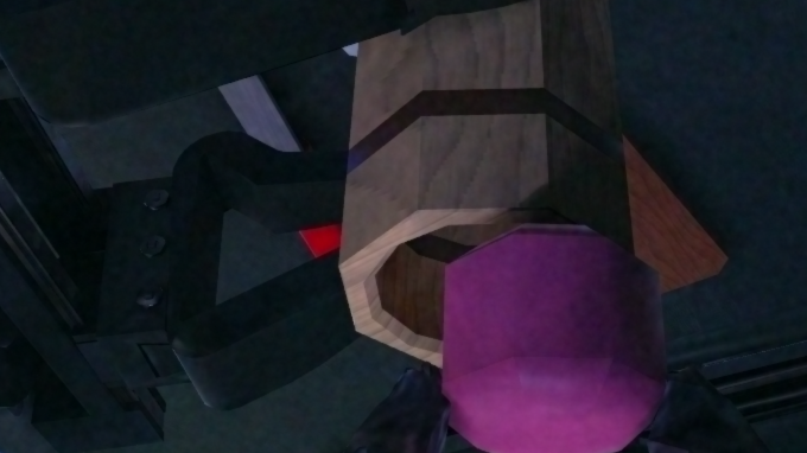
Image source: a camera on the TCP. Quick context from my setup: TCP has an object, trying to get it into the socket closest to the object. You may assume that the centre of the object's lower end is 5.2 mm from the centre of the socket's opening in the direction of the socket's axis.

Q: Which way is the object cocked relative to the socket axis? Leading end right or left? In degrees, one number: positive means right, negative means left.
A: 1
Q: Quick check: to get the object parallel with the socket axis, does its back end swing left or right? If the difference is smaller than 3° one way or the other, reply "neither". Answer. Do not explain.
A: neither
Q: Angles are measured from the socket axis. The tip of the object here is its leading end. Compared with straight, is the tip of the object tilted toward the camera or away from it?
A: The tip is tilted 5° toward the camera.
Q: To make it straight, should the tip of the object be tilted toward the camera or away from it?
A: The tip should be tilted 5° away from the camera.
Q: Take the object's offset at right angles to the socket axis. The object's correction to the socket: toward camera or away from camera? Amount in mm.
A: Away from camera, 16.3 mm.
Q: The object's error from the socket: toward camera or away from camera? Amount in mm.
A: Toward camera, 16.3 mm.
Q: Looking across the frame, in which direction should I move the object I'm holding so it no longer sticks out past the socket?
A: To the left.
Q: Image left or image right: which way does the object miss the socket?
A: Image right
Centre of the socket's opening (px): (489,296)
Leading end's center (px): (547,260)
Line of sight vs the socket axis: 57°
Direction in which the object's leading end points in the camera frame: [-0.01, -0.88, 0.47]
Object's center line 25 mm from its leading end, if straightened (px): (554,431)
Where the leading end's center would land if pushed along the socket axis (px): (546,229)
